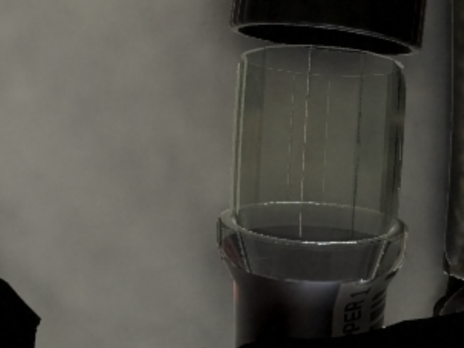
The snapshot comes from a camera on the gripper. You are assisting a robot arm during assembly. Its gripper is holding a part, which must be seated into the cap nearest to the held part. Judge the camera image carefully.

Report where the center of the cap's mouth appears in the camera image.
(324, 40)
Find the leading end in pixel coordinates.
(322, 62)
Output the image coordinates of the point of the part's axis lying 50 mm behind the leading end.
(310, 280)
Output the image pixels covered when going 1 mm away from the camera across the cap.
0.5
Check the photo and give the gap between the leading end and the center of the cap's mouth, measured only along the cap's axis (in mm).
5.0 mm
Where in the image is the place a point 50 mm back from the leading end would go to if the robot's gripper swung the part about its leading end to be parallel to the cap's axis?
(299, 269)
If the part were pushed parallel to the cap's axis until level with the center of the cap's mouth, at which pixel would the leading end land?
(325, 40)
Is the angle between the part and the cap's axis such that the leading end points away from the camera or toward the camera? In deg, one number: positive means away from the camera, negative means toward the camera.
+7
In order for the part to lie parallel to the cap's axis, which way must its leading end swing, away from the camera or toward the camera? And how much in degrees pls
toward, 7 degrees
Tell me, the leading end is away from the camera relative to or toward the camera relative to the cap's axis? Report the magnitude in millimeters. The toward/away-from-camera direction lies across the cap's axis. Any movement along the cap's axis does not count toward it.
Hard to tell from this view: somewhere between 8.0 mm toward and 5.0 mm away. I'd look again from closer, or from another side.
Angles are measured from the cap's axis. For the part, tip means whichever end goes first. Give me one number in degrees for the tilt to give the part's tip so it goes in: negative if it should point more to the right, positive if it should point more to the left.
-3°
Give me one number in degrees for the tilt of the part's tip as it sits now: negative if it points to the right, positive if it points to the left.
+3°
